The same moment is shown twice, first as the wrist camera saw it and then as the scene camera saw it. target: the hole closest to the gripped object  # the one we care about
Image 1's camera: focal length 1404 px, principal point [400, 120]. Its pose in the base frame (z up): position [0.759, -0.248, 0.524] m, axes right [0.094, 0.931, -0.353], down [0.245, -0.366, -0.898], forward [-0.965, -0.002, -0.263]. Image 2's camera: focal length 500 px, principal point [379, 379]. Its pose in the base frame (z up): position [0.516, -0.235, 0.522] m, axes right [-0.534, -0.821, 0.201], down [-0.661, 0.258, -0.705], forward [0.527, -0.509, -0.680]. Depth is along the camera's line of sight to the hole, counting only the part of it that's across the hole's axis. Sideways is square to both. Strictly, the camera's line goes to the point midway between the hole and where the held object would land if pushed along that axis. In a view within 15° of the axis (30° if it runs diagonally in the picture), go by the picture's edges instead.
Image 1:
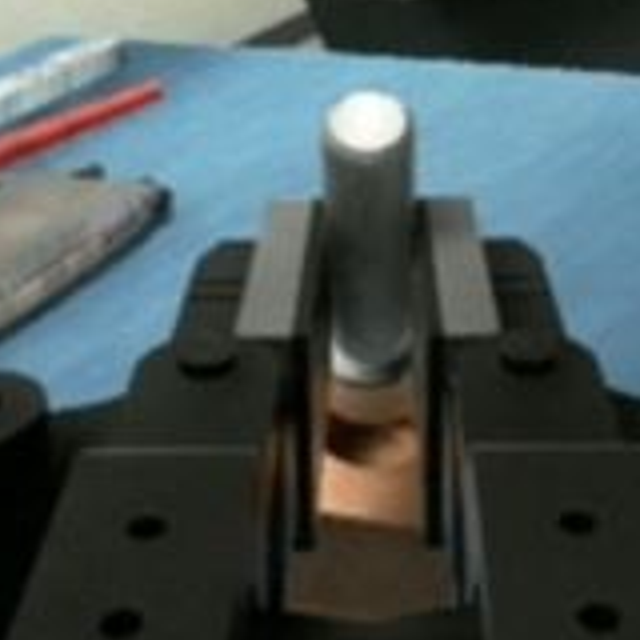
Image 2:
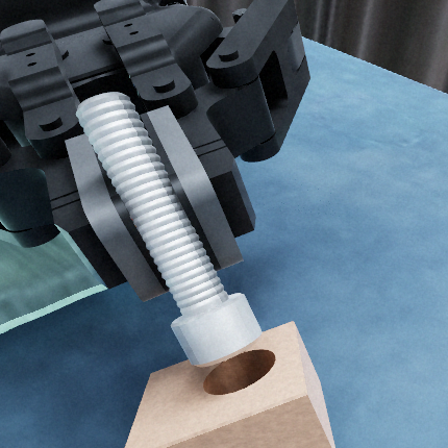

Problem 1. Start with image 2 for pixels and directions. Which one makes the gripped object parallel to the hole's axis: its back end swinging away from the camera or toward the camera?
Toward

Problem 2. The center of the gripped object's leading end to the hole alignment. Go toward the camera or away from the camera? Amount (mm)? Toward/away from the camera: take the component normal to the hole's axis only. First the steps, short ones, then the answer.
Image 2: leading end at [229, 351], hole at [239, 370]
Image 1: leading end at [372, 372], hole at [373, 415]
Let g be the gap along the axis, d the offset away from image 2's camera, and s the offset to the right in image 2
s ≈ 0.0 mm
In image 2 it looks 4.7 mm out along the axis: 0.9 g + 0.43 d = 4.7
In image 1 it looks 5.4 mm out along the axis: 0.65 g - 0.76 d - 0.03 s = 5.4
Solving: g = 6.1 mm, d = -1.9 mm
So: Away, 1.9 mm
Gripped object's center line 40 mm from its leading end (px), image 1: [368, 178]
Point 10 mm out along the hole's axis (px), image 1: [373, 362]
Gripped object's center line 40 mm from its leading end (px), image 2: [129, 156]
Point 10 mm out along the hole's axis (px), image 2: [219, 332]
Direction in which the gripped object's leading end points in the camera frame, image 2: [0.35, 0.87, 0.36]
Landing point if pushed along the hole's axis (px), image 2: [241, 374]
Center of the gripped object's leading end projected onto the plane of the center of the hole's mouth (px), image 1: [373, 404]

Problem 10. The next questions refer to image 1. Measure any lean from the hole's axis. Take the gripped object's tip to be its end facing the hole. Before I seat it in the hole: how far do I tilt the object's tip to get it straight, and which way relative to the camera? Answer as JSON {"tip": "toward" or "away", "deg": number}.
{"tip": "toward", "deg": 12}

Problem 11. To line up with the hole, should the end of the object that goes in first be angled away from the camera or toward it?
toward
